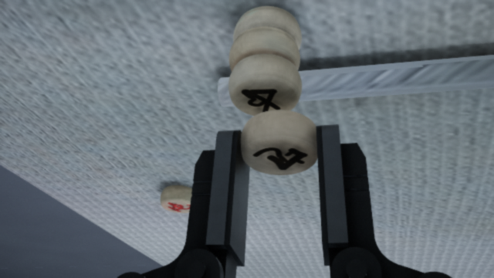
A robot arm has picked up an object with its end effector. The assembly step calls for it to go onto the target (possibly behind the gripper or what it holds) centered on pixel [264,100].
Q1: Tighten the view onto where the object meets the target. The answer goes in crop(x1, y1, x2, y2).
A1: crop(140, 10, 350, 220)
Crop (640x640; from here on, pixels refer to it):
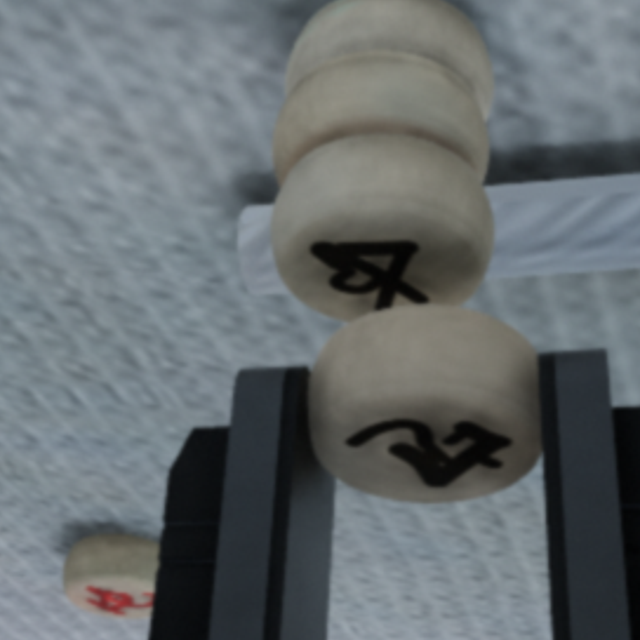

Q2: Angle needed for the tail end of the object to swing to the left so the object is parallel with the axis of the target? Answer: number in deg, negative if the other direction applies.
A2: 0

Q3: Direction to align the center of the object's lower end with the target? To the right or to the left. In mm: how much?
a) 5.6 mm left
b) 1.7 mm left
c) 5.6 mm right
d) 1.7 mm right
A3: a

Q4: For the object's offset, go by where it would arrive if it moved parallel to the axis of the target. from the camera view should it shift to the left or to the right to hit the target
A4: to the left

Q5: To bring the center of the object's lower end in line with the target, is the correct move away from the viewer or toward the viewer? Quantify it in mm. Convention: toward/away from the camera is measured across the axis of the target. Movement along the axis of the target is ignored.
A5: away, 1.9 mm

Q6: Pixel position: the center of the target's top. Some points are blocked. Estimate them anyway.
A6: [379, 274]

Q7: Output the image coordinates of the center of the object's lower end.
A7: [428, 362]

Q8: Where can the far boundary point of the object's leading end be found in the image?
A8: [424, 420]

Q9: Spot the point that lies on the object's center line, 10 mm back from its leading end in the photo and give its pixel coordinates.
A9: [426, 445]

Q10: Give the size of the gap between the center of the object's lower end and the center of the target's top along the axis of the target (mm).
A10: 12.6 mm

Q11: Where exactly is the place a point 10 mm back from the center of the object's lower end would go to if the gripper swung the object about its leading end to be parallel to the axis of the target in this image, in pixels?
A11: [425, 446]

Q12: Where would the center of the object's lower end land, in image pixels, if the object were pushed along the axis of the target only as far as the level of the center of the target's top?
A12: [431, 266]
